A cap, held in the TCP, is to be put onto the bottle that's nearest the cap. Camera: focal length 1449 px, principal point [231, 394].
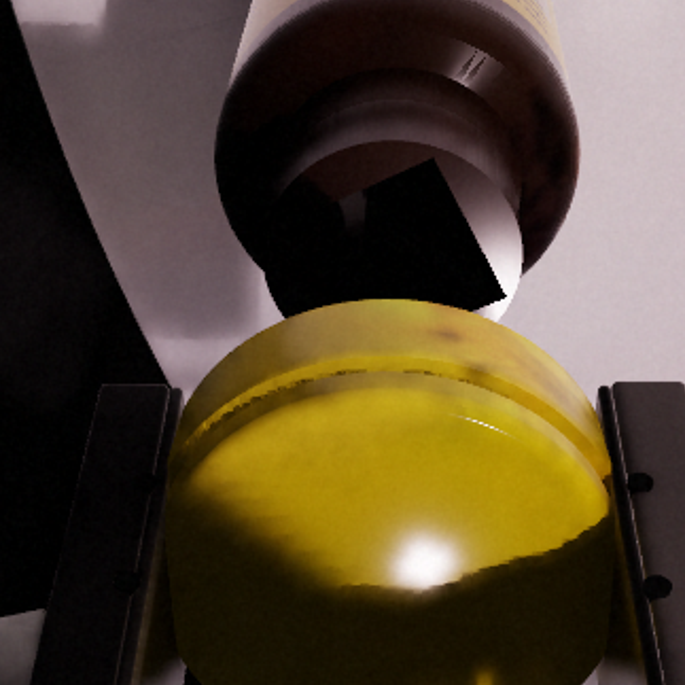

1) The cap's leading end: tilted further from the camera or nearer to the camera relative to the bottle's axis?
further
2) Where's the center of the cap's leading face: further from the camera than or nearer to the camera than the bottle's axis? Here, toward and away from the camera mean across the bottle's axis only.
nearer
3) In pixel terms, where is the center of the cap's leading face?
[385, 494]
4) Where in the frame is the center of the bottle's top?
[390, 259]
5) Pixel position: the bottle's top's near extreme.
[395, 138]
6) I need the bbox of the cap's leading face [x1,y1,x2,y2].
[166, 300, 613, 660]
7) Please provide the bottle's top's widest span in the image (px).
260 px
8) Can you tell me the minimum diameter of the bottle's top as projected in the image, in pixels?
226 px
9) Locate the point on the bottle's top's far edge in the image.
[386, 368]
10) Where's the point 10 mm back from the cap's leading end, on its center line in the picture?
[385, 564]
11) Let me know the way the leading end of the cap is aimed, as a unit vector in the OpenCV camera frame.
[0.09, -0.53, 0.84]
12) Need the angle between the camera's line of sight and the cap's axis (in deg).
36 degrees
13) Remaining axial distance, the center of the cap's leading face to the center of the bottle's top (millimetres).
52 mm
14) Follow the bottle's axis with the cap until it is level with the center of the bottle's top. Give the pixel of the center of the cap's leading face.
[395, 221]
